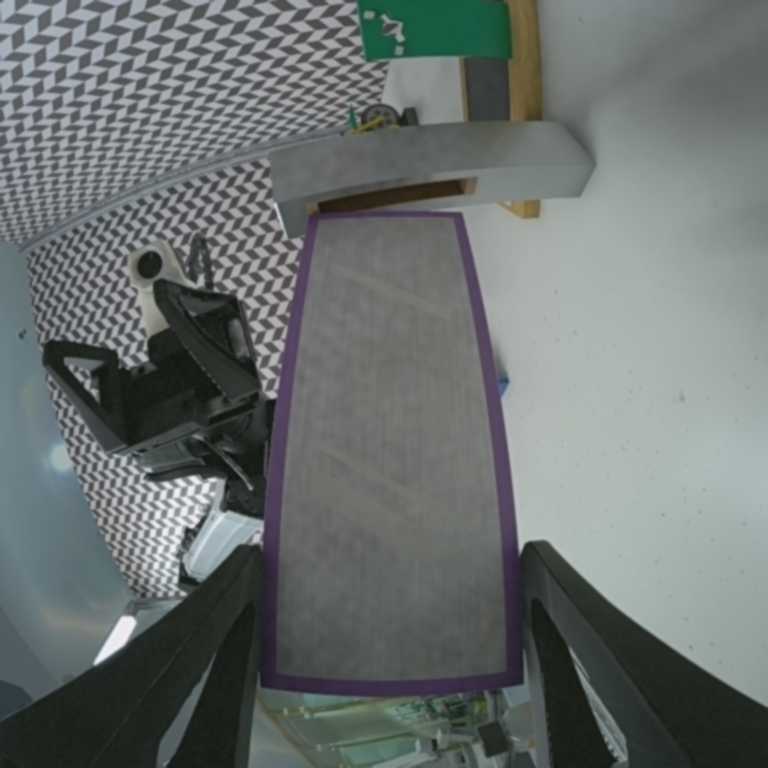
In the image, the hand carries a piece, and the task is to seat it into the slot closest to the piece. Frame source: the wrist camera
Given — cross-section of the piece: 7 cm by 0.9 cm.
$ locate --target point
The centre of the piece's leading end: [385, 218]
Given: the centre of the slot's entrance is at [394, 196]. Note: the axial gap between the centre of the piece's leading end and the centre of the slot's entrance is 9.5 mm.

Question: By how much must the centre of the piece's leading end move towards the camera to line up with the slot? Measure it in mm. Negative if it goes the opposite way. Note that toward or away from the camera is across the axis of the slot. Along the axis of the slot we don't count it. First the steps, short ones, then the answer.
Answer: Leading end at [385, 218], slot at [394, 196]
Gap along the axis ≈ 9.5 mm
Pushed straight in, it lands at [381, 204]
Its miss has a component of 3.8 px further from the camera
Scale that way ≈ 1.44 px/mm
Offset = 3.8 / 1.44 = 2.6 mm
So: 2.6
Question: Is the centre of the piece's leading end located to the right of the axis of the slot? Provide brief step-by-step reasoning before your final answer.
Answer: Leading end at [385, 218], slot at [394, 196]
Gap along the axis ≈ 9.5 mm
Pushed straight in, it lands at [381, 204]
Its miss has a component of 16.1 px to the left
Scale that way ≈ 2.12 px/mm
Offset = 16.1 / 2.12 = 7.6 mm
So: no
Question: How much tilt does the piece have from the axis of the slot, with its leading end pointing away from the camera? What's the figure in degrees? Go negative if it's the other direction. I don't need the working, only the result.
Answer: 13
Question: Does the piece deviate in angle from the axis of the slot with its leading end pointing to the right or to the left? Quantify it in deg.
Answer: right, 10°
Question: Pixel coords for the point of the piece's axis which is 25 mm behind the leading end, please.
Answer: [386, 253]
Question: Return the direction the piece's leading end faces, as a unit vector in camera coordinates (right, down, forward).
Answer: [-0.01, -0.88, 0.48]
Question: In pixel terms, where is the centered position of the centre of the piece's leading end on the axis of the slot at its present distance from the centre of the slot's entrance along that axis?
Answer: [400, 209]
